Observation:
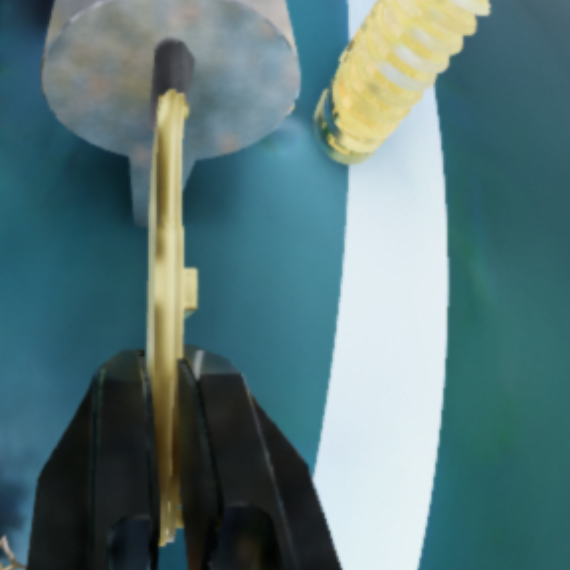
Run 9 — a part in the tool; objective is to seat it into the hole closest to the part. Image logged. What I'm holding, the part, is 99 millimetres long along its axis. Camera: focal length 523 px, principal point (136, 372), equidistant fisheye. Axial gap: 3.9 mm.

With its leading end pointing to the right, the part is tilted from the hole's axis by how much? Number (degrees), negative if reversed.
-0.4
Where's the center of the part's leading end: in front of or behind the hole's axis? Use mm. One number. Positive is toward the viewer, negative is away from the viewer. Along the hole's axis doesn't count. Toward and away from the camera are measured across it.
0.2
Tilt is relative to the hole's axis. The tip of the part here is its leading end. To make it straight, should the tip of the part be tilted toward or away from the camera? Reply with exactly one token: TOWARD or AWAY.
AWAY
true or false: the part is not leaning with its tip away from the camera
true
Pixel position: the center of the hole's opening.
(170, 90)
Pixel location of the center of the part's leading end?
(169, 101)
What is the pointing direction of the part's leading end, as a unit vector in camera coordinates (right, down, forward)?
[0.02, -1.00, 0.00]
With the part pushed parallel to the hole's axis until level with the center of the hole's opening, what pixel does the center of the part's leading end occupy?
(169, 90)
